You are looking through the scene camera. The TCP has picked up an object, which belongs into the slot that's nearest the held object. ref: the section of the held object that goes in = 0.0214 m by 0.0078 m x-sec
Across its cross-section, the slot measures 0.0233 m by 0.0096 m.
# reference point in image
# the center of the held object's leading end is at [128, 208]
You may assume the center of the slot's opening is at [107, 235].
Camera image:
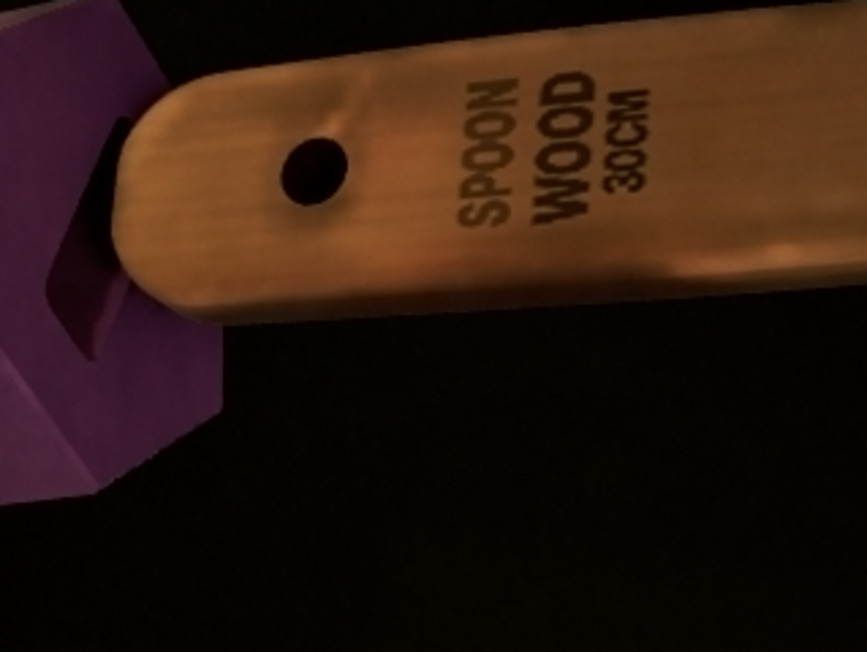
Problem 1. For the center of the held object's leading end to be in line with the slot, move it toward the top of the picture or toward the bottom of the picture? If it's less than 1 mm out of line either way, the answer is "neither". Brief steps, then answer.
Leading end at [128, 208], slot at [107, 235]
Gap along the axis ≈ 1.3 mm
Pushed straight in, it lands at [116, 210]
Its miss has a component of 23.4 px toward the top of the picture
Scale that way ≈ 11.52 px/mm
Offset = 23.4 / 11.52 = 2.0 mm
Answer: Down
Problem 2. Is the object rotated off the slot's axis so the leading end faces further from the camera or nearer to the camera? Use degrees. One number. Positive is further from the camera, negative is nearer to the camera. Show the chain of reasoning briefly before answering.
Leading end at [128, 208]
50 mm back along its center line: [674, 152]
If it were straight, that would be at [660, 116]
The difference has a component of 9.2 px further from the camera
At about 4.65 px/mm, that's 9.2 / 4.65 = 2.0 mm
Its rear end leans asin(2.0 / 50) = 2° that way, so its leading end points nearer to the camera
Answer: -2
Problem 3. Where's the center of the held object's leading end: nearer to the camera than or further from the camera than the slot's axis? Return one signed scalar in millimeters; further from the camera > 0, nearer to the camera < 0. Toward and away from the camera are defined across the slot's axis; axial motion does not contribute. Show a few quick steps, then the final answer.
Leading end at [128, 208], slot at [107, 235]
Gap along the axis ≈ 1.3 mm
Pushed straight in, it lands at [116, 210]
Its miss has a component of 13.1 px further from the camera
Scale that way ≈ 6.11 px/mm
Offset = 13.1 / 6.11 = 2.1 mm
Answer: 2.1
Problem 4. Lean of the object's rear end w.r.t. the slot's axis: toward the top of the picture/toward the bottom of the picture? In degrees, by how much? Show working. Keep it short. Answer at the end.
Leading end at [128, 208]
50 mm back along its center line: [674, 152]
If it were straight, that would be at [660, 116]
The difference has a component of 37.8 px toward the bottom of the picture
At about 12.67 px/mm, that's 37.8 / 12.67 = 3.0 mm
Its rear end leans asin(3.0 / 50) = 3° that way, so its leading end points toward the top of the picture
Answer: 3 deg down
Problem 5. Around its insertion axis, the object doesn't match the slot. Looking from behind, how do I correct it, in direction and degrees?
Clockwise by 25°
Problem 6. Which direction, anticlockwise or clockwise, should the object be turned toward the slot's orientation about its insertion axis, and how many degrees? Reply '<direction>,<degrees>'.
clockwise,25
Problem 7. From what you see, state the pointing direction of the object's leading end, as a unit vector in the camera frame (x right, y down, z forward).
[-0.89, 0.05, 0.45]
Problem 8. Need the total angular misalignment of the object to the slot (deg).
4
